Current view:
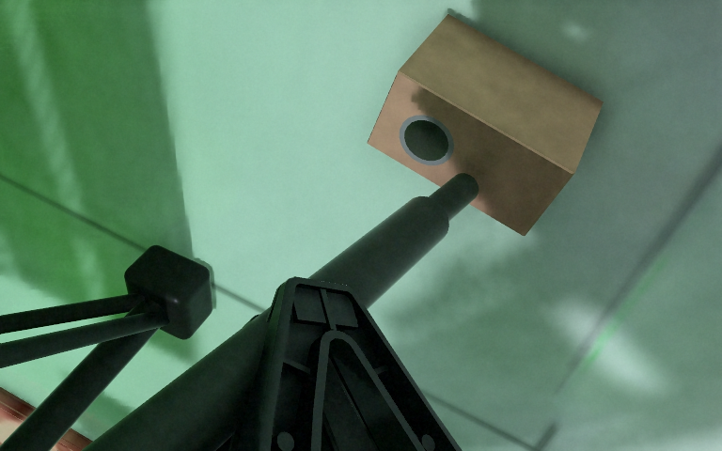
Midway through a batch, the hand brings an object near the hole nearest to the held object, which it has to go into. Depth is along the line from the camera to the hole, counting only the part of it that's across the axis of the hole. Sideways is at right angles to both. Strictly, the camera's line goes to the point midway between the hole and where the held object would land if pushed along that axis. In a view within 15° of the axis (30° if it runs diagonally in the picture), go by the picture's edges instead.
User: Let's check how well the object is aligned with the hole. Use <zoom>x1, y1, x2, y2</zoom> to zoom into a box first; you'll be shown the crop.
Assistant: <zoom>370, 60, 630, 320</zoom>
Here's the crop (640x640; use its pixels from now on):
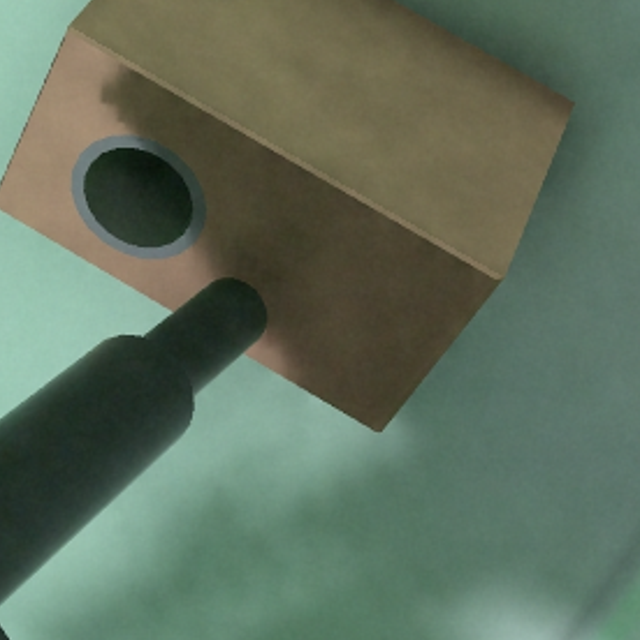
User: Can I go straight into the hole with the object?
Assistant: Not yet. Tilt the object's back end 11° right and 10° away from the camera, pivoting on its leading end. Move the object 15.1 mm left. Then slide it straight in.
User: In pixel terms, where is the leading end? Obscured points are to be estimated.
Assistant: (235,310)
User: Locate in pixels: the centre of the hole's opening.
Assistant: (137,198)
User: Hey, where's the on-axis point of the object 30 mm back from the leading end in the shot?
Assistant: (103,420)
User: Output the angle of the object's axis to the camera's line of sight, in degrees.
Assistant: 31°
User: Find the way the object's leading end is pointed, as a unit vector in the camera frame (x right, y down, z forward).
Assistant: [0.52, -0.38, 0.77]
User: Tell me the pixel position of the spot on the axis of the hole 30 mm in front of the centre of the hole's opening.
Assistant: (22,360)
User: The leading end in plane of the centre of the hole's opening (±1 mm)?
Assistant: No
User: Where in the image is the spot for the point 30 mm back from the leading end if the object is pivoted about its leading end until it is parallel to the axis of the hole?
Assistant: (128,492)
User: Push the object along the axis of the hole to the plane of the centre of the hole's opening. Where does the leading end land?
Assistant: (257,273)
